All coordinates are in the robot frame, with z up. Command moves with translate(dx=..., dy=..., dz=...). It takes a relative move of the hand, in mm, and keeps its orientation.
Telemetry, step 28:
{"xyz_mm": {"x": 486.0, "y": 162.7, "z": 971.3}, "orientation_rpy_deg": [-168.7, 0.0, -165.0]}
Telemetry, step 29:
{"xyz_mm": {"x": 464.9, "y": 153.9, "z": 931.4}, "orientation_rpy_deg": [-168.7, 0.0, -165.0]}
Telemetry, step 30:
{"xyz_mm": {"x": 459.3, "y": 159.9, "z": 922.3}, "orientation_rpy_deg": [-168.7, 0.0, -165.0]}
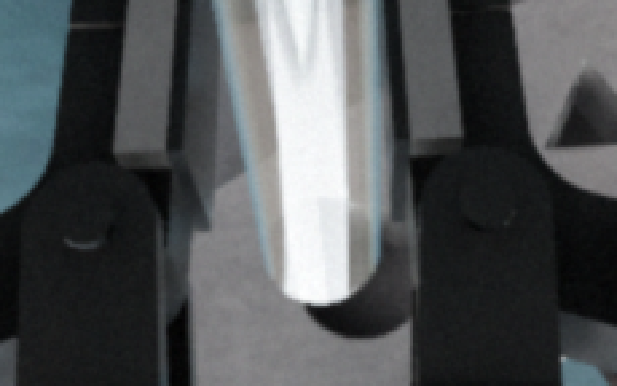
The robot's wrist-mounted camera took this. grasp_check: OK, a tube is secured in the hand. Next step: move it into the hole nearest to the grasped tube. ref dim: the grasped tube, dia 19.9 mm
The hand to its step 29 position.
translate(dx=5.6, dy=-6.0, dz=9.1)

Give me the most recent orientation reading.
[-168.7, 0.0, -165.0]
